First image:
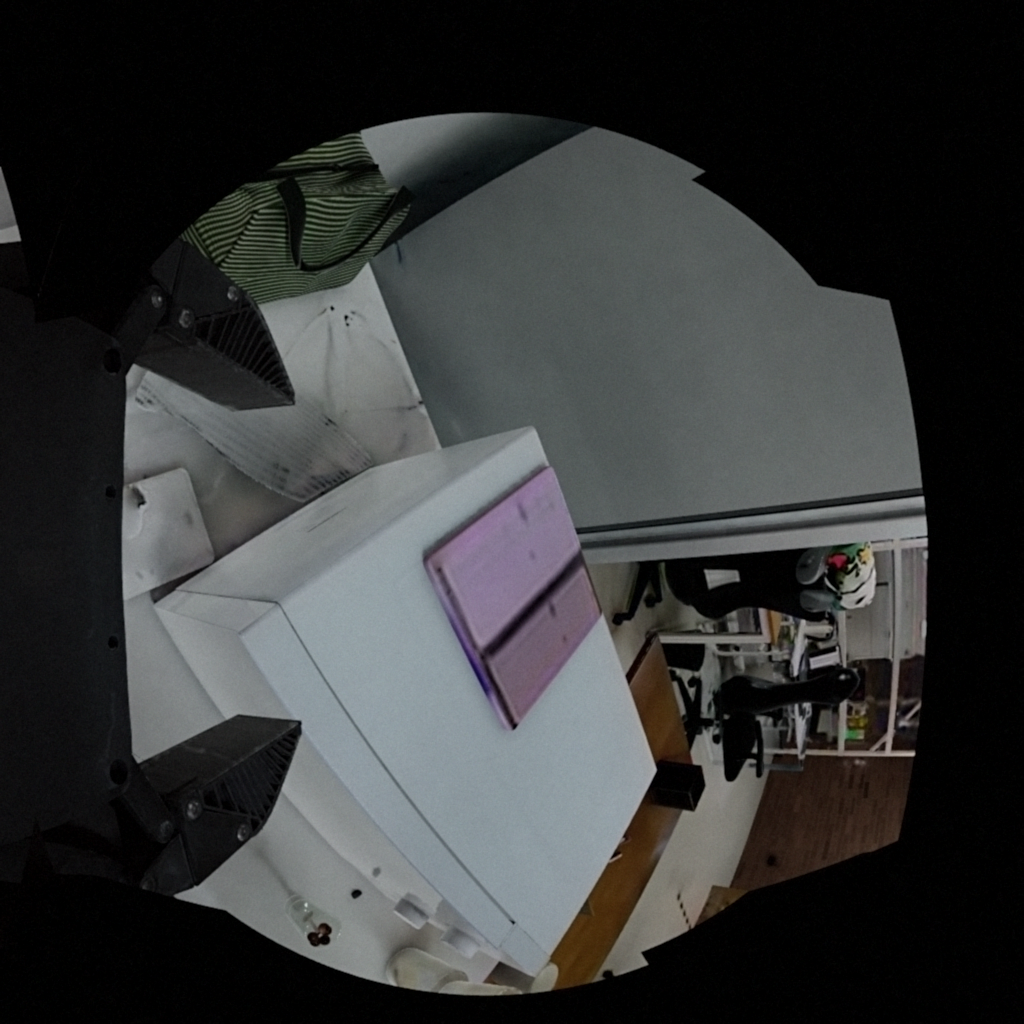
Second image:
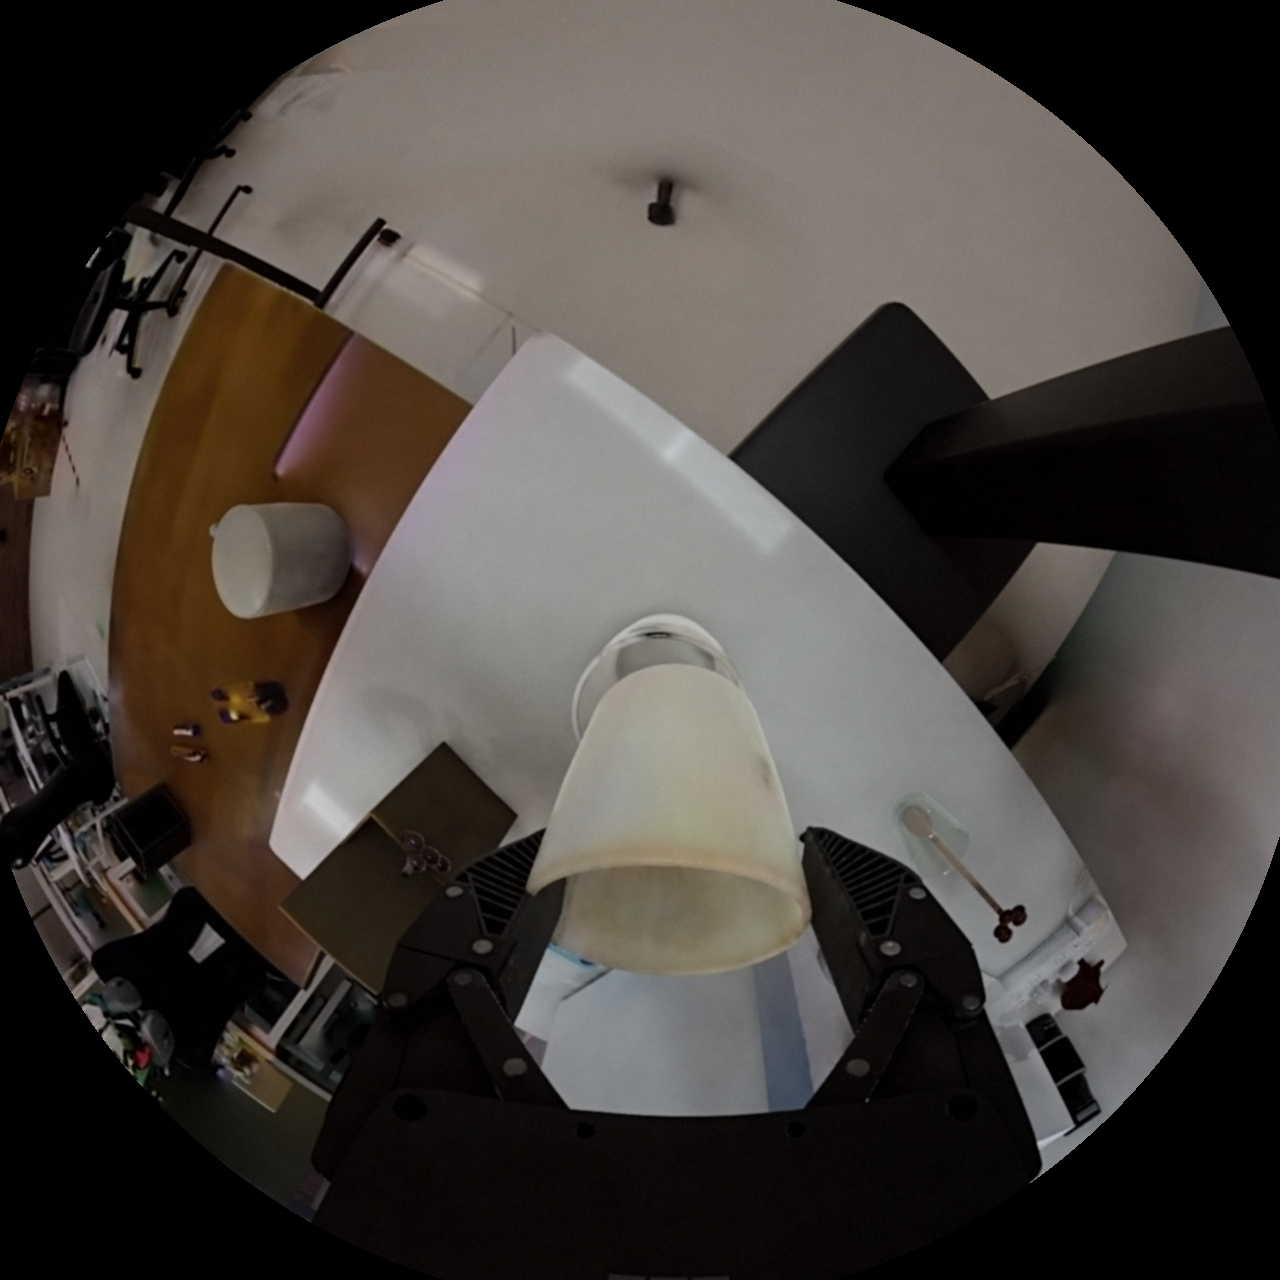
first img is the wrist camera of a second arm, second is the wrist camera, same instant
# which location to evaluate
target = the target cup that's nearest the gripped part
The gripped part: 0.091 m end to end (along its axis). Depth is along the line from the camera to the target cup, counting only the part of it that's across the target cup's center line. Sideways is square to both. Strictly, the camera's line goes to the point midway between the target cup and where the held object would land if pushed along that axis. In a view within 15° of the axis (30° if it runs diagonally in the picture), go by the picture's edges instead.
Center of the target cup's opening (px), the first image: [448, 994]
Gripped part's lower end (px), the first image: [451, 1002]
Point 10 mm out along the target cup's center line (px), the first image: [453, 997]
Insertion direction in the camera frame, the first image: [-0.77, 0.10, 0.63]
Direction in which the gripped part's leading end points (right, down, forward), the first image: [-0.80, 0.36, 0.49]
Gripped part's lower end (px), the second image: [675, 727]
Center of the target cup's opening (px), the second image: [660, 721]
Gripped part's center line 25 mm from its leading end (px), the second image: [673, 771]
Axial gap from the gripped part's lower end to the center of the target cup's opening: 14.9 mm
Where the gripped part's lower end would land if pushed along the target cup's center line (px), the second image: [675, 714]
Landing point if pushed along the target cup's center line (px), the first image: [443, 997]

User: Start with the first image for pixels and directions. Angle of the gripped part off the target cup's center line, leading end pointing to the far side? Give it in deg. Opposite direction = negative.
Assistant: 10

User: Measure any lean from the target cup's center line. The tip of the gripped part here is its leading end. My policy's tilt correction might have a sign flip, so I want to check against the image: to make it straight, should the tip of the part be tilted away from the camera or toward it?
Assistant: The tip should be tilted toward the camera.

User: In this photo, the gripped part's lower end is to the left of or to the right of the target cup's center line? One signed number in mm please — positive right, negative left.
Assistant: -7.2

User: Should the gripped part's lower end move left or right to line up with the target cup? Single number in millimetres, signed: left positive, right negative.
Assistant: -7.2

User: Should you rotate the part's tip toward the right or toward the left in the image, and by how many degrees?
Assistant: Toward the right, 14°

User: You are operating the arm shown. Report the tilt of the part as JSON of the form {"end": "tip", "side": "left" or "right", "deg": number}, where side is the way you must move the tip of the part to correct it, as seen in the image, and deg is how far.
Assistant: {"end": "tip", "side": "right", "deg": 14}
